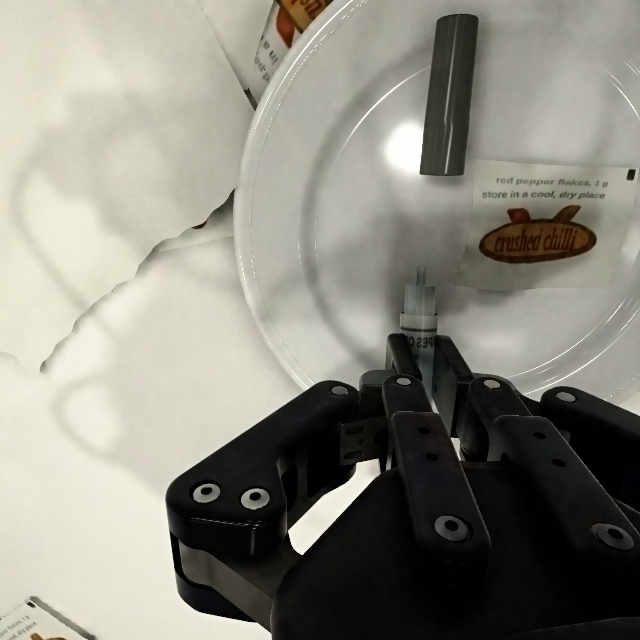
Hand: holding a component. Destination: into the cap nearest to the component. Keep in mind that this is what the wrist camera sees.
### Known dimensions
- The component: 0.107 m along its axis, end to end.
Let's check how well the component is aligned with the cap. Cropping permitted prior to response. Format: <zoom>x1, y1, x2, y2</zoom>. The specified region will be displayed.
<zoom>250, 90, 540, 380</zoom>
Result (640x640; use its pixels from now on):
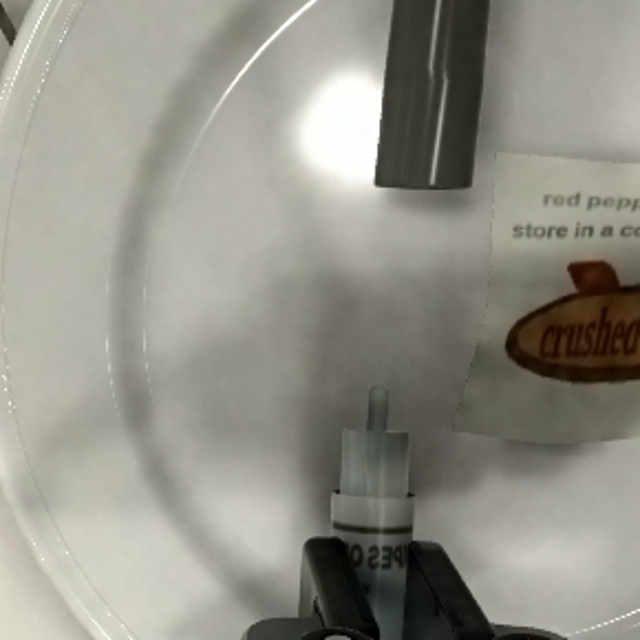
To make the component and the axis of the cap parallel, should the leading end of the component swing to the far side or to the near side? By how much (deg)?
Near side, 13°
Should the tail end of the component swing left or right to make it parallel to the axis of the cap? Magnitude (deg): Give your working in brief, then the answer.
Leading end at (379, 384)
30 mm back along its center line: (369, 558)
If it were straight, that would be at (363, 547)
The difference has a component of 7.3 px right
At about 5.77 px/mm, that's 7.3 / 5.77 = 1.3 mm
Its tail end leans asin(1.3 / 30) = 2° that way, so its leading end points left
Final answer: Left, 2°
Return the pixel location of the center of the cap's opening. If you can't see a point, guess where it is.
(422, 187)
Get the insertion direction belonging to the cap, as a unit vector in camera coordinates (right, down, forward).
[0.01, -0.94, -0.35]
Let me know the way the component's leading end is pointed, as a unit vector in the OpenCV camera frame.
[0.02, -0.99, -0.13]
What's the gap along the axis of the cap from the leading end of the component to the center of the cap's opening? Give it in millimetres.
32.1 mm
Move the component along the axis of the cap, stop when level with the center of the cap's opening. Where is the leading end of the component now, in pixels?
(397, 186)
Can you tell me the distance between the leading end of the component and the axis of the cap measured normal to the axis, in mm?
4.2 mm
